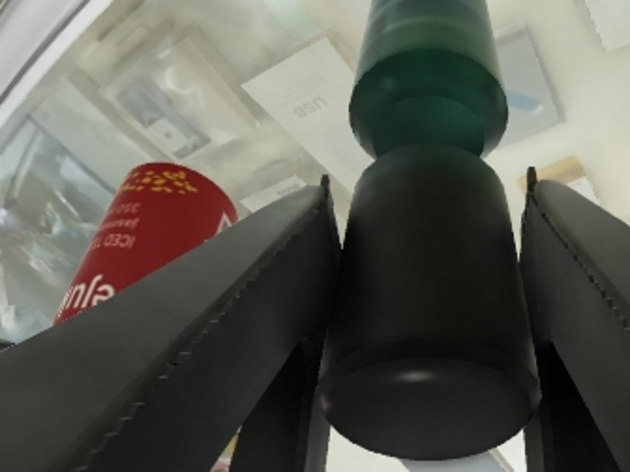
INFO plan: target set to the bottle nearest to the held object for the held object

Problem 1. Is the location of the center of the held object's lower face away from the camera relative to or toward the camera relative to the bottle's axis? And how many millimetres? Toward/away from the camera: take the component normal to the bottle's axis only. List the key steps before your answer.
Leading end at (429, 210), bottle at (428, 142)
Gap along the axis ≈ 20.5 mm
Pushed straight on, it lands at (429, 118)
Its miss has a component of 23.5 px toward the camera
Scale that way ≈ 4.77 px/mm
Offset = 23.5 / 4.77 = 4.9 mm
Answer: toward, 4.9 mm

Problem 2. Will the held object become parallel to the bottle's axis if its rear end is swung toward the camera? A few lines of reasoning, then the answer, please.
Leading end at (429, 210)
30 mm back along its center line: (428, 404)
If it were straight, that would be at (427, 425)
The difference has a component of 17.2 px toward the camera
At about 3.71 px/mm, that's 17.2 / 3.71 = 4.6 mm
Its rear end leans asin(4.6 / 30) = 9° that way, so its leading end points away from the camera
Answer: no

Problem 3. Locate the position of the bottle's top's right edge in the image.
(489, 142)

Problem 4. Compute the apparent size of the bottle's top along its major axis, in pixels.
121 px

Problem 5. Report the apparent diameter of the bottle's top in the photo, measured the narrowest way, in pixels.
94 px

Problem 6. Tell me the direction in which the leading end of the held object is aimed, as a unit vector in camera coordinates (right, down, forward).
[0.03, -0.55, 0.84]

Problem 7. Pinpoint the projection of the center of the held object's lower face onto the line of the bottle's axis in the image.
(427, 234)
